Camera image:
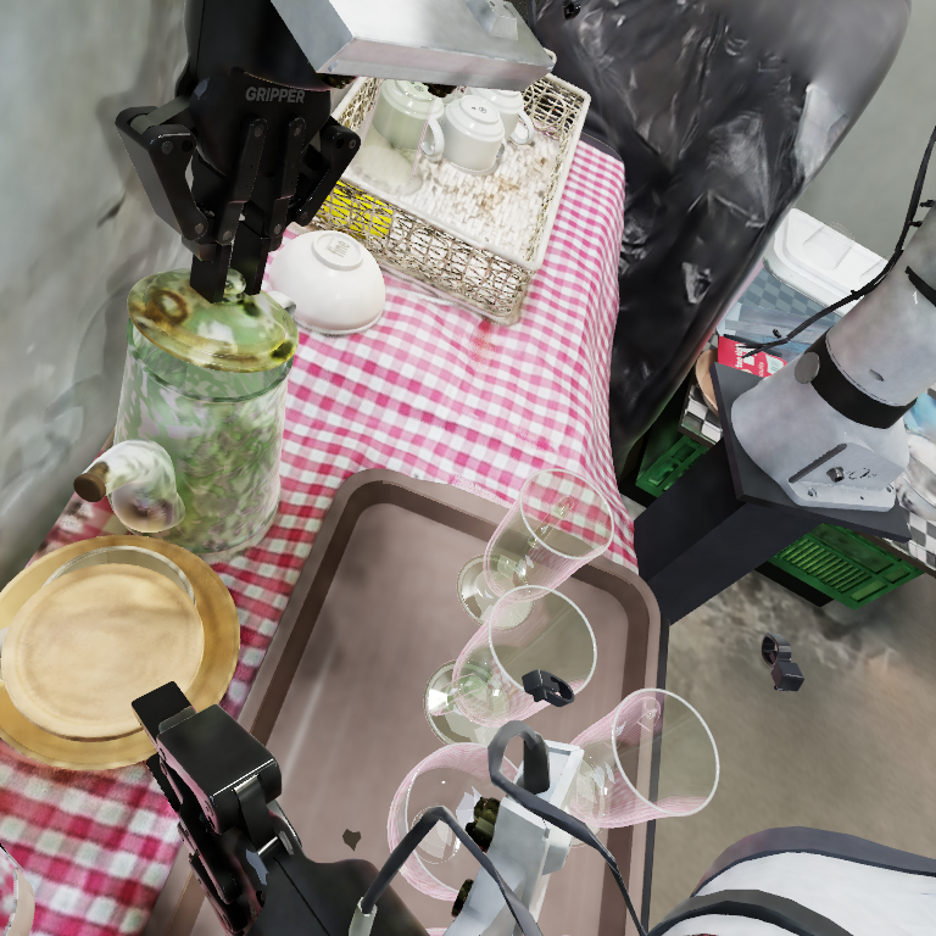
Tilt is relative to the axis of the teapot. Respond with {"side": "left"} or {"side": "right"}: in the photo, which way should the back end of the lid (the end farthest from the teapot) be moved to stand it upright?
{"side": "left"}

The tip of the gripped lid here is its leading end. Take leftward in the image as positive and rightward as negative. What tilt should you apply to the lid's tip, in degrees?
-4°

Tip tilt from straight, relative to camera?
12° toward the camera.
